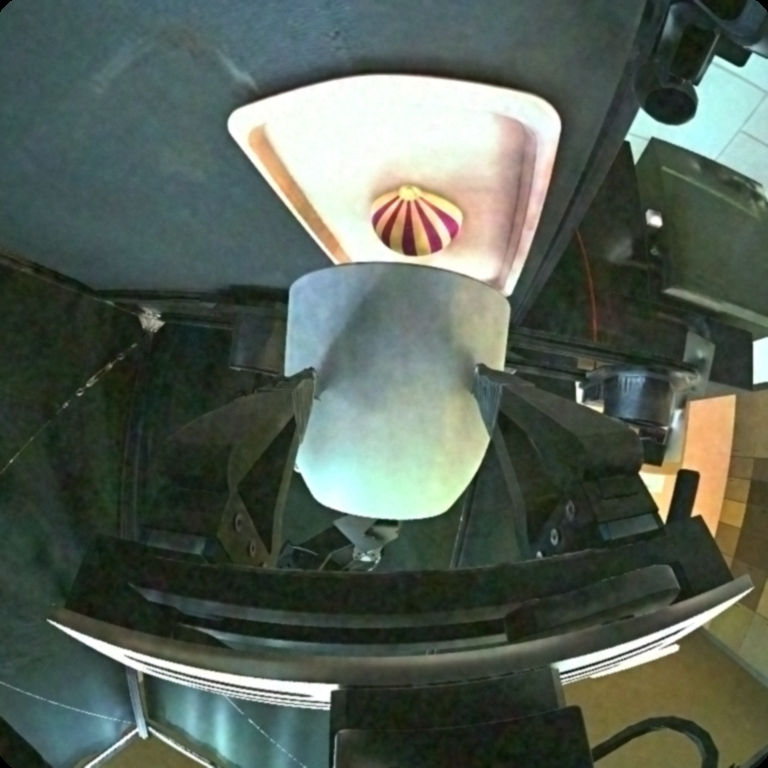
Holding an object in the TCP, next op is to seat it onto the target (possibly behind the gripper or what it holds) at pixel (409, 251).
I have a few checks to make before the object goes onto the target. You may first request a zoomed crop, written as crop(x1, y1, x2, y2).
crop(250, 160, 560, 470)
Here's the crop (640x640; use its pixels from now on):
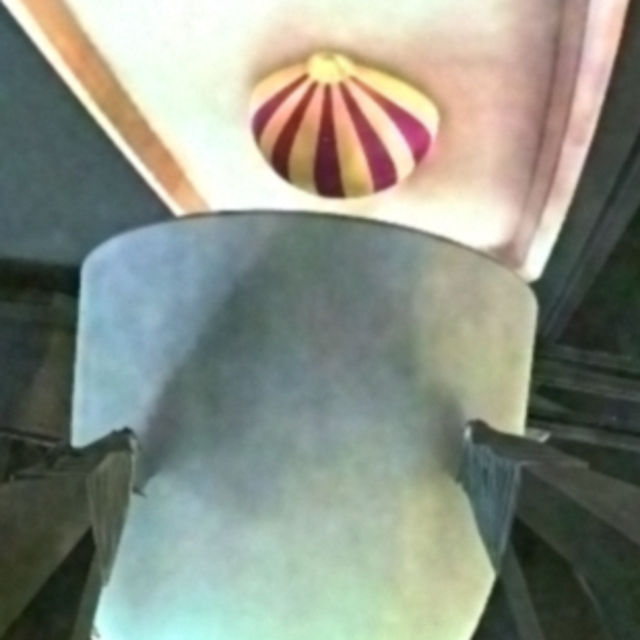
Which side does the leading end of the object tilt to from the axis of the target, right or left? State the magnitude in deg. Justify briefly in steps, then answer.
Leading end at [308, 297]
50 mm back along its center line: [293, 477]
If it were straight, that would be at [276, 475]
The difference has a component of 16.7 px right
At about 3.75 px/mm, that's 16.7 / 3.75 = 4.5 mm
Its back end leans asin(4.5 / 50) = 5° that way, so its leading end points left
Final answer: left, 5°
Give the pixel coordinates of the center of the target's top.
[329, 189]
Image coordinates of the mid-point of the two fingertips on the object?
[300, 443]
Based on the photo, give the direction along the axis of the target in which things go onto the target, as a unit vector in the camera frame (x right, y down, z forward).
[0.18, -0.98, 0.08]
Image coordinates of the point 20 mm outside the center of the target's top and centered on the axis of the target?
[318, 252]
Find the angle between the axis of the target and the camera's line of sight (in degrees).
64°
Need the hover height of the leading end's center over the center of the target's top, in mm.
33.1 mm
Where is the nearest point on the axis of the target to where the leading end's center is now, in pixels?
[310, 295]
